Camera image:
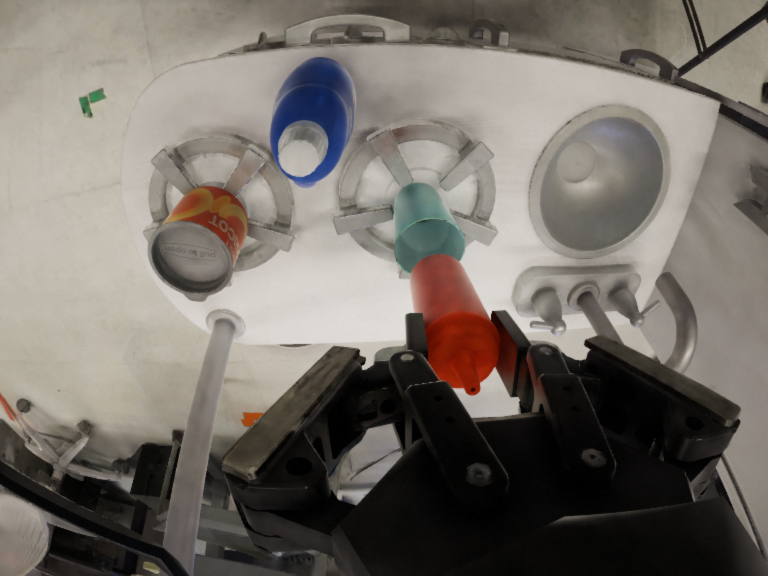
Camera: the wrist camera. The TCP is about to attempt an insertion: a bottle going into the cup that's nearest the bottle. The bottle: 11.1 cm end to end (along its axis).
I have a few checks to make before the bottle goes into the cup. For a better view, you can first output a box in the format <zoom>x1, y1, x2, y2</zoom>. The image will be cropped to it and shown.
<zoom>260, 140, 660, 540</zoom>
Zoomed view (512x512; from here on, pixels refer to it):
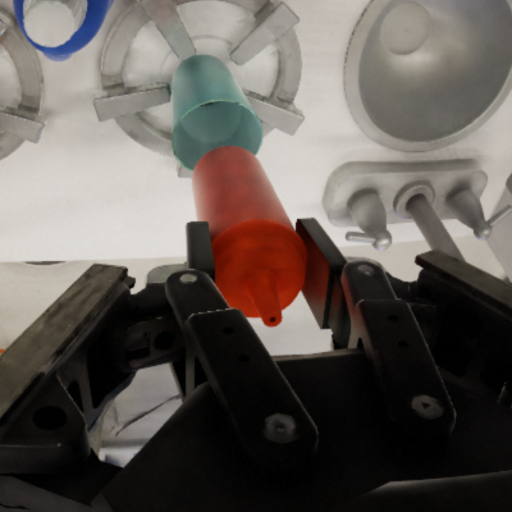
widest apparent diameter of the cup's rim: 89 px
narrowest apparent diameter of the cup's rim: 72 px
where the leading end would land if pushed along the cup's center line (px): [216, 139]
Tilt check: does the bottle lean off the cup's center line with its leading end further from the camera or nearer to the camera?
further
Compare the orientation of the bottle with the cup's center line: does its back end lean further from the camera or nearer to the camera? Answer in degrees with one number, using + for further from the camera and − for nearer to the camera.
-19
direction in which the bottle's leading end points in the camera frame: [0.01, -0.36, 0.93]
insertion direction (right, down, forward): [-0.06, -0.64, 0.77]
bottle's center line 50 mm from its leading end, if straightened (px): [248, 257]
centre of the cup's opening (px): [217, 139]
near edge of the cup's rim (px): [207, 102]
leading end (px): [228, 180]
